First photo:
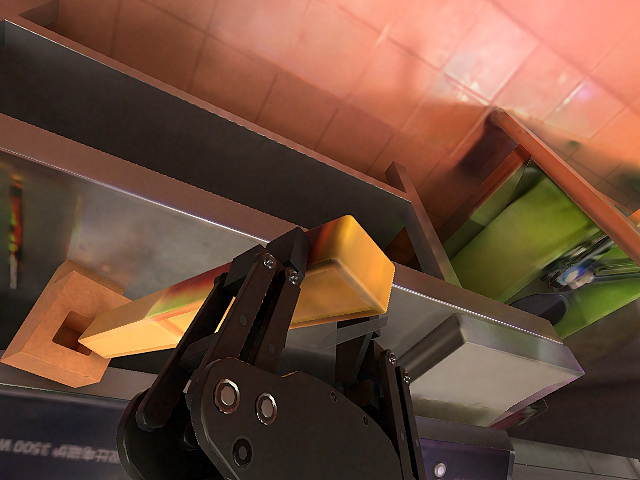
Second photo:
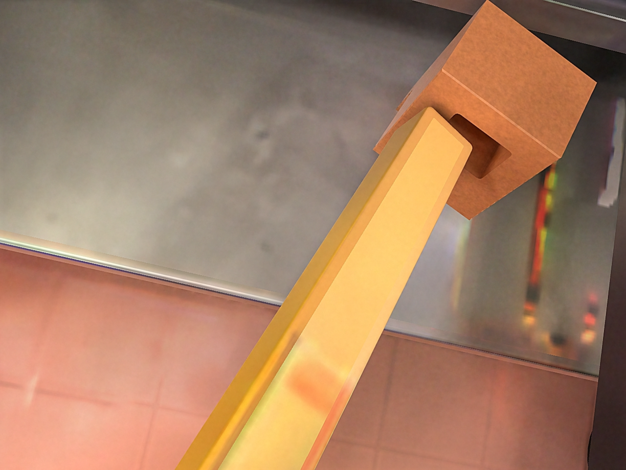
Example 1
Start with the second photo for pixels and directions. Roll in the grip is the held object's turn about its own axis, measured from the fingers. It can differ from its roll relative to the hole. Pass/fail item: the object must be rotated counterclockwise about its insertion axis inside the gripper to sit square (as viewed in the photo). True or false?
True

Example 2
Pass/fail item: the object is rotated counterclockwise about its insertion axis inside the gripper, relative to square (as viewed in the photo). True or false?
False

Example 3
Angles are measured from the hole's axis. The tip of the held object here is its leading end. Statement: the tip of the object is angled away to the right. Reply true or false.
false

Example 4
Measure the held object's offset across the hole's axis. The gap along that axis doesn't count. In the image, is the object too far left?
Yes

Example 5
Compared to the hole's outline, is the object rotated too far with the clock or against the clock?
with

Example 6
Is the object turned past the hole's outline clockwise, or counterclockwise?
clockwise

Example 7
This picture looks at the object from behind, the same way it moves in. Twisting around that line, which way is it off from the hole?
Clockwise.

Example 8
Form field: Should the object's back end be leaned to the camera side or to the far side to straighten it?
The back end should be leaned 4° to the far side.
